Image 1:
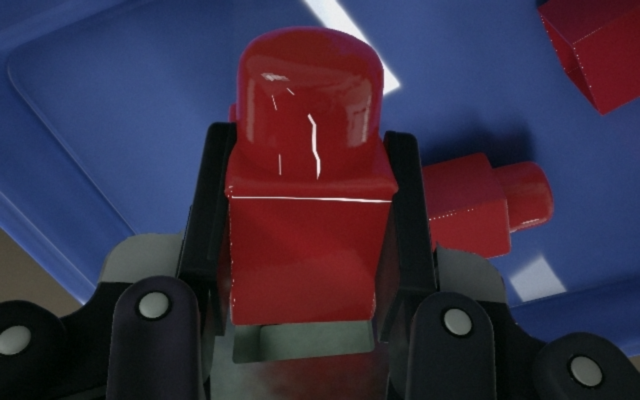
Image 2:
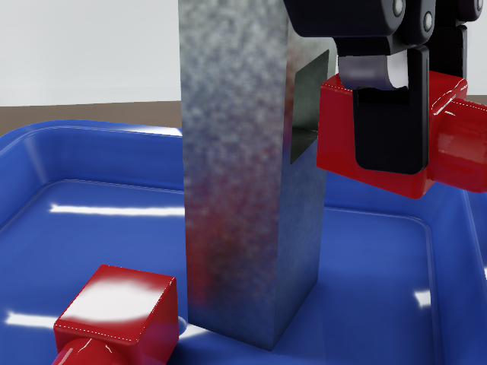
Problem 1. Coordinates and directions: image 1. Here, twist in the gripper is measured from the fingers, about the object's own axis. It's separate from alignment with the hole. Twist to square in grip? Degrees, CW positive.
+6°

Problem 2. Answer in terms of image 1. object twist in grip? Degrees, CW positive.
-6°

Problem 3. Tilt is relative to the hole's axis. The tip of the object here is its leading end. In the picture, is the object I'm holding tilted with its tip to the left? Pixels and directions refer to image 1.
Yes

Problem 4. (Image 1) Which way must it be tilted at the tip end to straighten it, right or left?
right

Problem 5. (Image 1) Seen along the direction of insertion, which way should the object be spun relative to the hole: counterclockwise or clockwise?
It should be spun clockwise.
